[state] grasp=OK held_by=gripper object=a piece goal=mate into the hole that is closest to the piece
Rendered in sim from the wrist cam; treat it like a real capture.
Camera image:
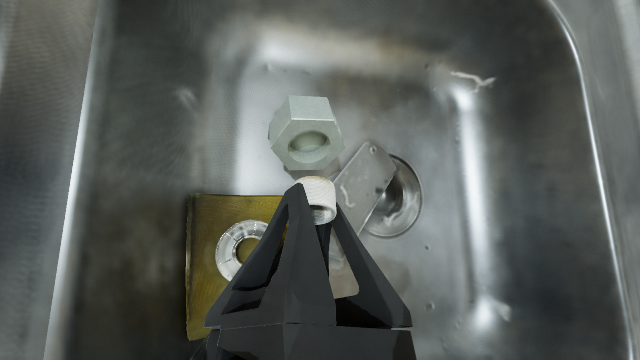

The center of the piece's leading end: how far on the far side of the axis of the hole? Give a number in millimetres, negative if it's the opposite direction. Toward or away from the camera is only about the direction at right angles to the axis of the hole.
8.5

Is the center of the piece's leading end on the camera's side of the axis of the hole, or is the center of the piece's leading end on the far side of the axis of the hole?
far side

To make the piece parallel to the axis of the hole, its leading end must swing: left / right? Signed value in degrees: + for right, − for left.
-9

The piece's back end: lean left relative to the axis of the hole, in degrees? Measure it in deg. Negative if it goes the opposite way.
9
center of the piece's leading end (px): [313, 188]
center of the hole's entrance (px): [309, 147]
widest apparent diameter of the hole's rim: 43 px
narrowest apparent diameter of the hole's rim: 32 px
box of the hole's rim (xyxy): [287, 130, 330, 163]
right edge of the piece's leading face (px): [335, 187]
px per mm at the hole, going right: 1.3
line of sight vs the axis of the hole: 43 degrees
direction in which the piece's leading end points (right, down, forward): [0.00, -0.79, 0.61]
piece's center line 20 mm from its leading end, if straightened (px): [317, 214]
